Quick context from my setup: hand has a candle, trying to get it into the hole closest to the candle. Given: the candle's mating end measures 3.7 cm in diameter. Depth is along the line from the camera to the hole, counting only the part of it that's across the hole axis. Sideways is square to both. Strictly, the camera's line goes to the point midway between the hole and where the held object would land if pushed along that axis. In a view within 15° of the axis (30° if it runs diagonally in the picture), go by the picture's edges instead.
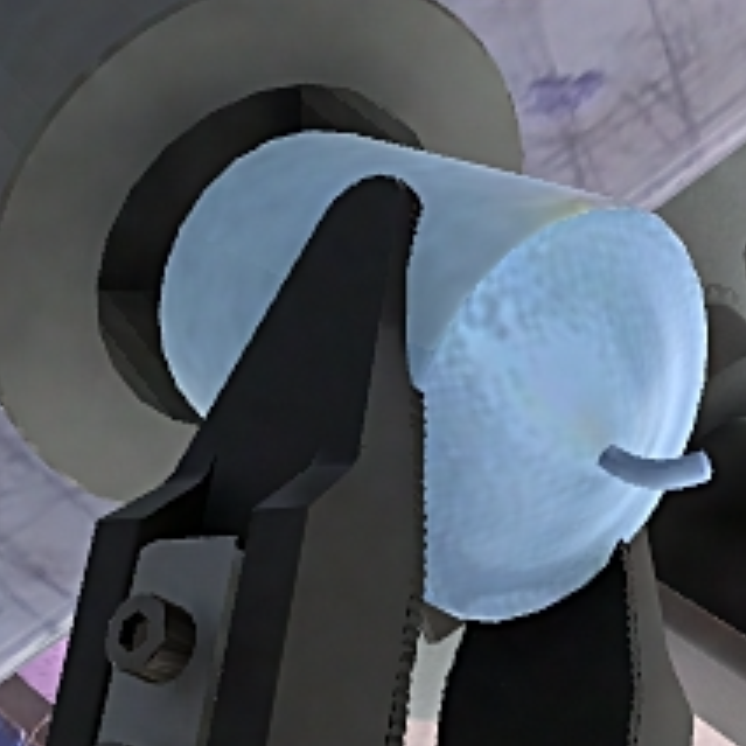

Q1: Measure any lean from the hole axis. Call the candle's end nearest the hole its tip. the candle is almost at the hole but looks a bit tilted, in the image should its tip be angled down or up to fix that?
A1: its tip should be angled up.
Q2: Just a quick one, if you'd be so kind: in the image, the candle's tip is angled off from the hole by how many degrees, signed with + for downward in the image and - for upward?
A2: +11°
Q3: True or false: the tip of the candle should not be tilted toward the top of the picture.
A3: False
